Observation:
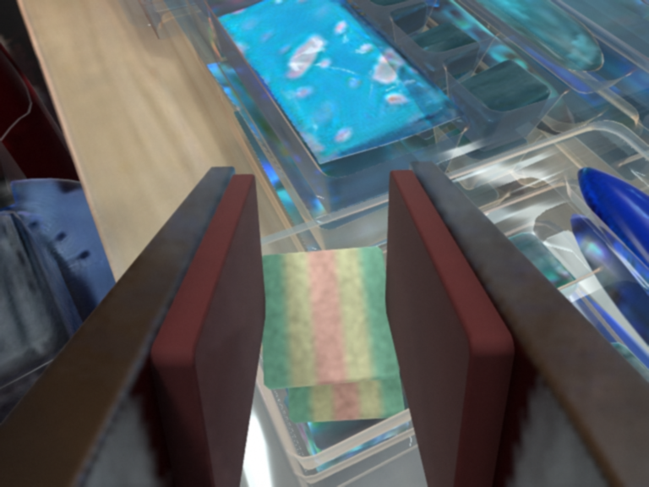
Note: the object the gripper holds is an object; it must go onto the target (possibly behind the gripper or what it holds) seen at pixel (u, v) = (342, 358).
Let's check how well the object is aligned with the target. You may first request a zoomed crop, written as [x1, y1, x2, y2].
[190, 170, 500, 480]
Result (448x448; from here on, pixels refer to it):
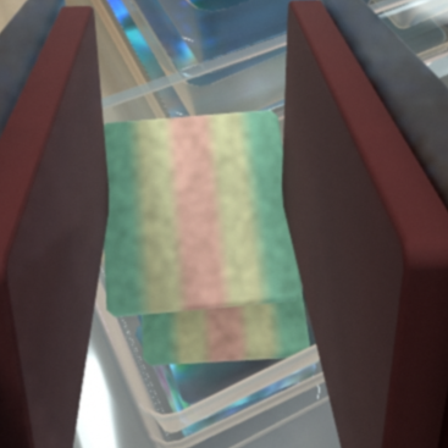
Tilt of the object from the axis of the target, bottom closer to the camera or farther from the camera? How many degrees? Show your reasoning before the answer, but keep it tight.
If it were straight, the object would be seen about 28° from end-on
It's seen about 14° from end-on
Its tail end leans 28 - 14 = 14° closer to the camera, so its bottom points farther from the camera
So: farther, 14 degrees
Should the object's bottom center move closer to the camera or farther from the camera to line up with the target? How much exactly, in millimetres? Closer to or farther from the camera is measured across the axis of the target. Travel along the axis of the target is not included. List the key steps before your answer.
Bottom at [196, 212], target at [220, 272]
Gap along the axis ≈ 16.1 mm
Pushed straight on, it lands at [197, 270]
Its miss has a component of 1.2 px farther from the camera
Scale that way ≈ 7.2 px/mm
Offset = 1.2 / 7.2 = 0.2 mm
So: closer, 0.2 mm
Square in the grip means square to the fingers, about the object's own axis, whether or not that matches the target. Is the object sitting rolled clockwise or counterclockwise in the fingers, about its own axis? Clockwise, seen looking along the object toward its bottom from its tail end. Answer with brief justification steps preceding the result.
Across its bottom, its midline runs from [104, 219] to [287, 204]
Square in the fingers, that would run from [104, 214] to [287, 209]
So it's rolled about 3° counterclockwise
So: counterclockwise
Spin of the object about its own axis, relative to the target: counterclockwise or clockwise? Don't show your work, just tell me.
counterclockwise
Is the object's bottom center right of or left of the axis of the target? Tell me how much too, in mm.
left, 3.1 mm
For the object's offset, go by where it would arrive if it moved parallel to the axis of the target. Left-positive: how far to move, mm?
-3.1 mm
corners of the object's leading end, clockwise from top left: [101, 130], [275, 116], [300, 301], [108, 318]
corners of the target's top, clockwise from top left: [139, 203], [289, 195], [312, 351], [141, 361]
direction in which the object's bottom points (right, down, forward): [0.00, 0.37, 0.93]
